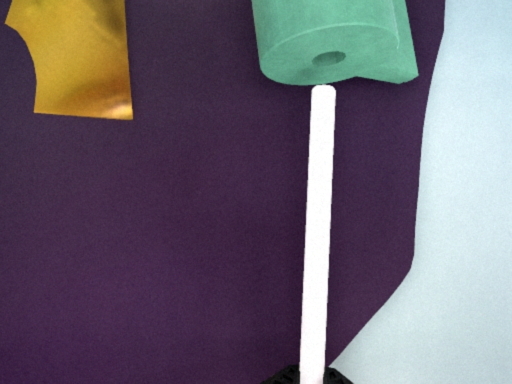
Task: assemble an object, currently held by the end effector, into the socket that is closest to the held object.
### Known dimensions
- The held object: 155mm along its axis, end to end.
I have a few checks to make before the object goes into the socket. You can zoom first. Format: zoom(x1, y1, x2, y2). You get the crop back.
zoom(240, 20, 390, 170)
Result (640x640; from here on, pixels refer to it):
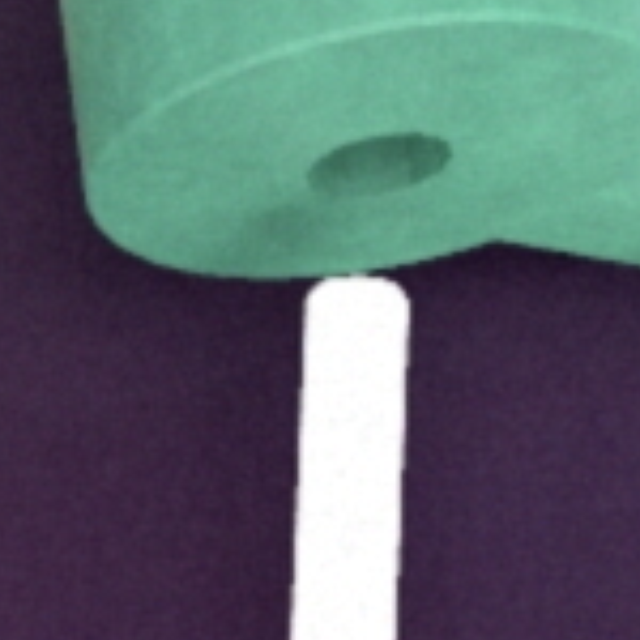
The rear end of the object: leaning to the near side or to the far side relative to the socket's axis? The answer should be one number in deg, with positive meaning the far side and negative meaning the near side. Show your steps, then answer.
If it were straight, the object would be seen about 70° from end-on
It's seen about 74° from end-on
Its rear end leans 74 - 70 = 4° to the far side, so its leading end points to the near side
Answer: 4
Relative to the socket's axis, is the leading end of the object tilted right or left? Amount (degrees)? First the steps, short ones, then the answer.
Leading end at (357, 288)
20 mm back along its center line: (348, 521)
If it were straight, that would be at (391, 514)
The difference has a component of 44.1 px left
At about 12.06 px/mm, that's 44.1 / 12.06 = 3.7 mm
Its rear end leans asin(3.7 / 20) = 11° that way, so its leading end points right
Answer: right, 11°
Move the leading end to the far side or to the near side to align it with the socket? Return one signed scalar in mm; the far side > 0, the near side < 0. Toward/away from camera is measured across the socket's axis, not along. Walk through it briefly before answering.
Leading end at (357, 288), socket at (378, 166)
Gap along the axis ≈ 10.0 mm
Pushed straight in, it lands at (341, 177)
Its miss has a component of 4.3 px to the far side
Scale that way ≈ 4.63 px/mm
Offset = 4.3 / 4.63 = 0.9 mm
Answer: -0.9
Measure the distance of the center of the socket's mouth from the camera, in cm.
18.9 cm
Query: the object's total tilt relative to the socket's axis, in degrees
11°
